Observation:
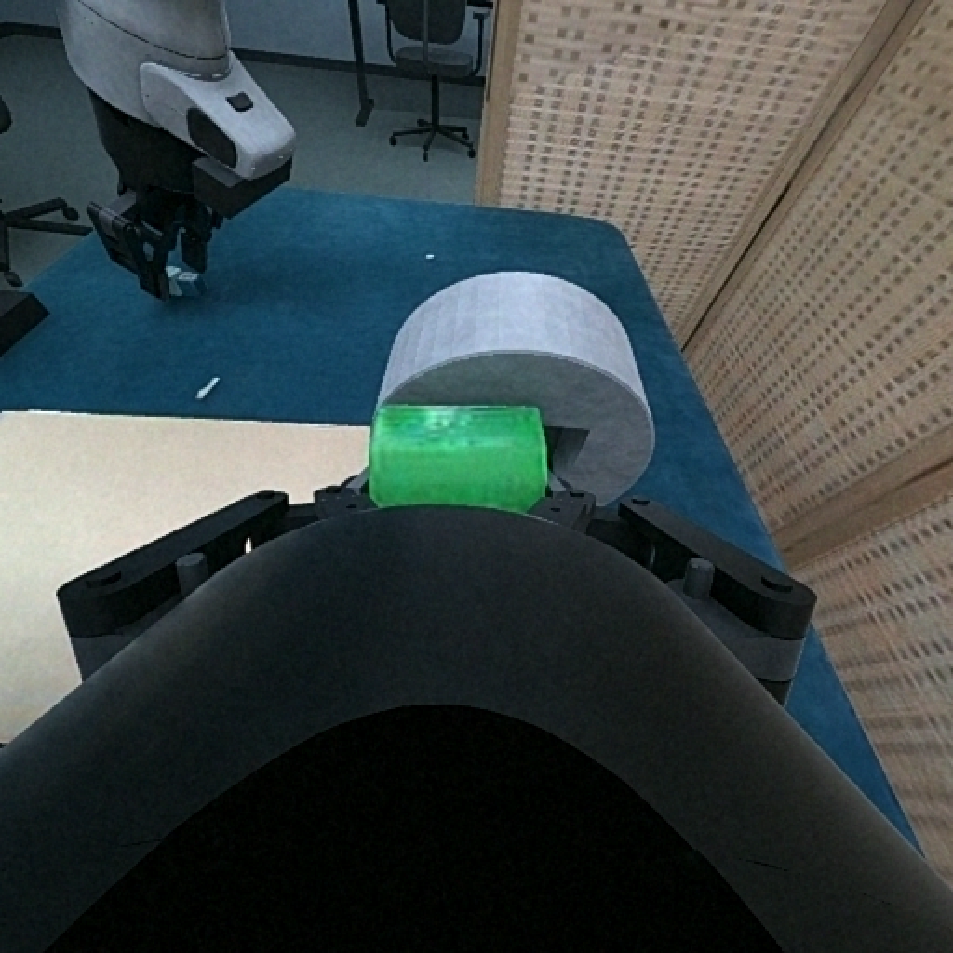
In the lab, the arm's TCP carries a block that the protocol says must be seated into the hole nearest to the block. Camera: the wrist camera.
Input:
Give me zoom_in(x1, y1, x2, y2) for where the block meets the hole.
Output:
zoom_in(210, 160, 650, 600)
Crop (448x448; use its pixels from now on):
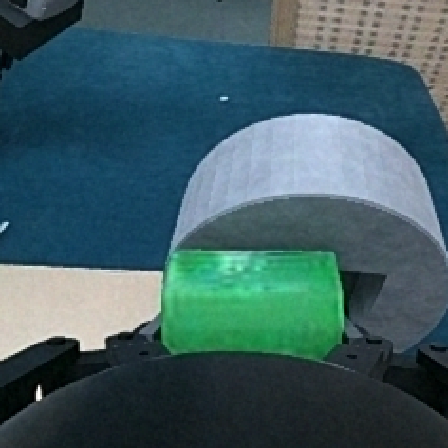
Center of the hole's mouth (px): [303, 311]
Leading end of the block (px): [254, 306]
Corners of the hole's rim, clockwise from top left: [239, 261], [387, 274], [352, 348], [237, 339]
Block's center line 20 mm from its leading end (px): [253, 340]
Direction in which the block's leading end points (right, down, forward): [-0.02, -0.72, 0.70]
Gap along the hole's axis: 10.4 mm
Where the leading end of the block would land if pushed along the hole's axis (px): [255, 288]

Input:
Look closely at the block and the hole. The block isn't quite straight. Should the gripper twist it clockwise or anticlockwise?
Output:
clockwise

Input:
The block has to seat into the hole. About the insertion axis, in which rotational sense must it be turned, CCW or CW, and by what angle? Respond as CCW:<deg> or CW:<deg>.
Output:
CW:3

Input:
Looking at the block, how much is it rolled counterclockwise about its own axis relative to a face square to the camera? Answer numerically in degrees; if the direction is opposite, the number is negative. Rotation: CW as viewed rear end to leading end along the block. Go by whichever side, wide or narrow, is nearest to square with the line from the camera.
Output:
1

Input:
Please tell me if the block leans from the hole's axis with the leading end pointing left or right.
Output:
Left

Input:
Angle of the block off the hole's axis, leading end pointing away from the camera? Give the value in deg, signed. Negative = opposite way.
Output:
9

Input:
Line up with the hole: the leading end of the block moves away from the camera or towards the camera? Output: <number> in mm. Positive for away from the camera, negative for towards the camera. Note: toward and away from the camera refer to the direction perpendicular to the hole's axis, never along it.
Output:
15.5

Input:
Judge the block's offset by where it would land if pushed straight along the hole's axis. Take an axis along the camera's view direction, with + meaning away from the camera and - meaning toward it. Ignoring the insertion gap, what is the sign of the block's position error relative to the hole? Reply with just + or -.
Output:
-
